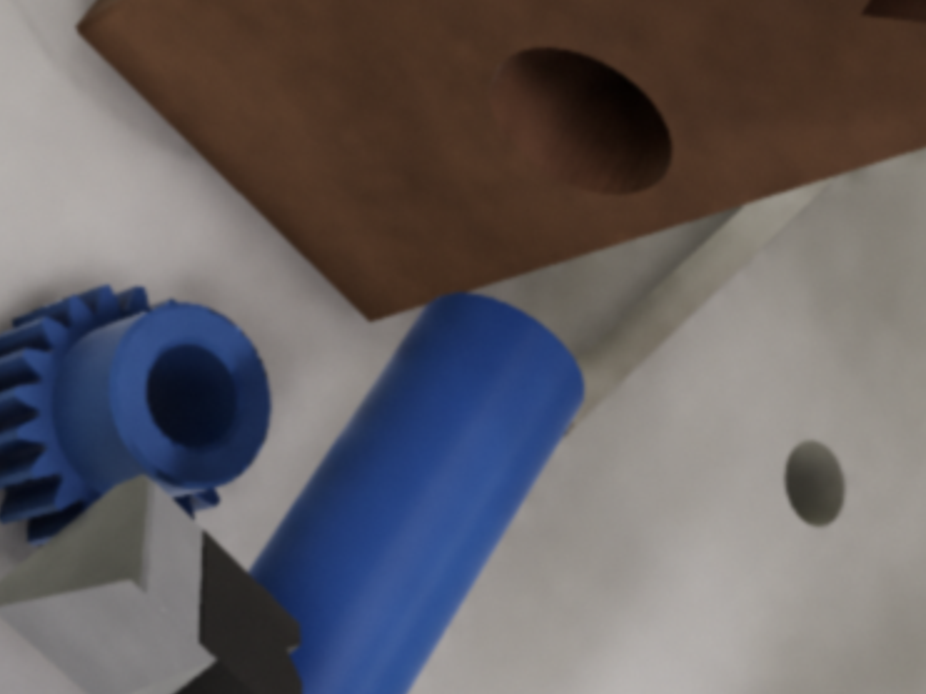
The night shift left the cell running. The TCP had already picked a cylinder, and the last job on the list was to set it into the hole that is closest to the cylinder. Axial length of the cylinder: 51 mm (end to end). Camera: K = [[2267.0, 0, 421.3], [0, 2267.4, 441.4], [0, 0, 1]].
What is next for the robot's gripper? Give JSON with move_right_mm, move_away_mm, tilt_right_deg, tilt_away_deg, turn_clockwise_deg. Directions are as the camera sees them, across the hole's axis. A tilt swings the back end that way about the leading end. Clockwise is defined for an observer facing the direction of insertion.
{"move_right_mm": -4.2, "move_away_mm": -3.9, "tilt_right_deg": 2, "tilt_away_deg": 0, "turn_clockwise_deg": 0}
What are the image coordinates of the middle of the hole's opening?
[579, 123]
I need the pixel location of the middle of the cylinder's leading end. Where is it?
[504, 352]
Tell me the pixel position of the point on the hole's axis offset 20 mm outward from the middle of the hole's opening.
[470, 303]
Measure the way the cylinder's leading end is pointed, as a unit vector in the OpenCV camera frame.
[0.47, -0.74, 0.48]
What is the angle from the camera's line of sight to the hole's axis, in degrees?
52.4 deg
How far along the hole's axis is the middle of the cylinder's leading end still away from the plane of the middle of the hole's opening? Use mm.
20 mm
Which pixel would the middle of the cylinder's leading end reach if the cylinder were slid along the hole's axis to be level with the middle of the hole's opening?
[609, 175]
